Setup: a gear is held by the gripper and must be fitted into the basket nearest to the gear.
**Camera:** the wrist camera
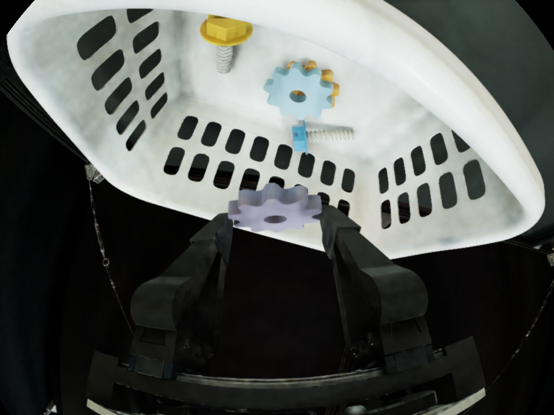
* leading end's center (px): (274, 204)
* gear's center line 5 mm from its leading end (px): (275, 212)
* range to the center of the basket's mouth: 12.6 cm
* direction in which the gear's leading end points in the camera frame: [-0.04, -0.94, 0.33]
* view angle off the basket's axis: 64°
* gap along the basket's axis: 10.2 mm
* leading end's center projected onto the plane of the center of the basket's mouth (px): (278, 189)
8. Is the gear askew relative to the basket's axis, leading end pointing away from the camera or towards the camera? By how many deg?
4° away
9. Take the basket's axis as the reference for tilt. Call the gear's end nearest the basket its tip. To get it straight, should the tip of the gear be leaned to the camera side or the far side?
Lean it 4° to the camera side.
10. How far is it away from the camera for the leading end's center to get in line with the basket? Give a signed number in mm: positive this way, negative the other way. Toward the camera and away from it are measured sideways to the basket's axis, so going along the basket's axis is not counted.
-10.9
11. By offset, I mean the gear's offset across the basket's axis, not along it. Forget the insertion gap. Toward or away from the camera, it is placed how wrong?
Too far away from the camera
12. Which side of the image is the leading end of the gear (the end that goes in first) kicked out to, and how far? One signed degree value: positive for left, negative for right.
15°
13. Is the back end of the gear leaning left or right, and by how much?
Right, 15°
